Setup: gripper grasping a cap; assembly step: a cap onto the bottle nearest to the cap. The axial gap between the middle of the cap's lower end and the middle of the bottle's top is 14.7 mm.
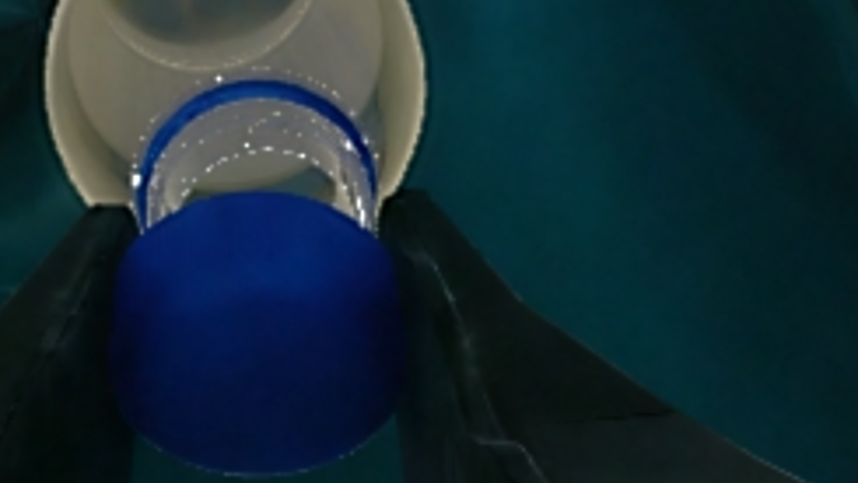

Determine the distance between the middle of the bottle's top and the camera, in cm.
14.8 cm
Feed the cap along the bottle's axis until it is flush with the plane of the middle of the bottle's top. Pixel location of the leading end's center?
[246, 244]
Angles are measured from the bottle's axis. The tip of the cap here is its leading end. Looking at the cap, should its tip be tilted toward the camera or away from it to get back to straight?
away
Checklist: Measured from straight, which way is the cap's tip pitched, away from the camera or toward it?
The tip is pitched 16° toward the camera.
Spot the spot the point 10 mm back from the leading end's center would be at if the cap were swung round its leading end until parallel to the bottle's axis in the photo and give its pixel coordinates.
[263, 345]
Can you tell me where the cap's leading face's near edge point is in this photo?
[230, 191]
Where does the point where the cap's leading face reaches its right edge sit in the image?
[398, 284]
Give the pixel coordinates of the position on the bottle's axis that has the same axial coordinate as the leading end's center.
[276, 295]
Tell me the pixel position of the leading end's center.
[255, 300]
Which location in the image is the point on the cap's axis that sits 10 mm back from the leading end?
[257, 369]
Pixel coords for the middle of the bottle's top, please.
[265, 239]
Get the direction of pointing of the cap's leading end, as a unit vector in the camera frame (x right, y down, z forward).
[0.02, -0.63, 0.77]
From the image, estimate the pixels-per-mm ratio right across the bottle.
8.5
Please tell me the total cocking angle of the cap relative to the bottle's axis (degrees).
17
